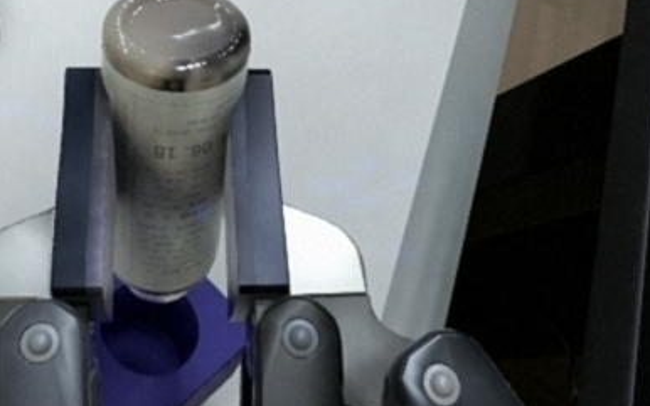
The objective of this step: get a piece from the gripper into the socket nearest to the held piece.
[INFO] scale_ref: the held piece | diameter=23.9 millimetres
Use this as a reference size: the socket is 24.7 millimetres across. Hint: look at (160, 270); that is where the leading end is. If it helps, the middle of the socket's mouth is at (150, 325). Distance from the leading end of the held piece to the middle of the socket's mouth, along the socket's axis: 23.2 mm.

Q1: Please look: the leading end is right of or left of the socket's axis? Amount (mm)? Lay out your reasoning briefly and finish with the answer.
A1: Leading end at (160, 270), socket at (150, 325)
Gap along the axis ≈ 23.2 mm
Pushed straight in, it lands at (139, 320)
Its miss has a component of 12.0 px left
Scale that way ≈ 4.12 px/mm
Offset = 12.0 / 4.12 = 2.9 mm
So: 2.9 mm left

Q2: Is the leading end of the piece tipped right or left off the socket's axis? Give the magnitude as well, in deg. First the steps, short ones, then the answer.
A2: Leading end at (160, 270)
50 mm back along its center line: (171, 111)
If it were straight, that would be at (221, 121)
The difference has a component of 49.2 px left
At about 5.7 px/mm, that's 49.2 / 5.7 = 8.6 mm
Its back end leans asin(8.6 / 50) = 10° that way, so its leading end points right
So: 10° right

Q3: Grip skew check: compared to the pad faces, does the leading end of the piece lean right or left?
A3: left

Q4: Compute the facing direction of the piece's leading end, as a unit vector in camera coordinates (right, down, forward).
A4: [-0.09, 0.72, 0.69]

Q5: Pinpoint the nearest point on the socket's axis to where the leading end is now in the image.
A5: (171, 275)

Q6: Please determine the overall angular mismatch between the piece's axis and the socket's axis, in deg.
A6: 10
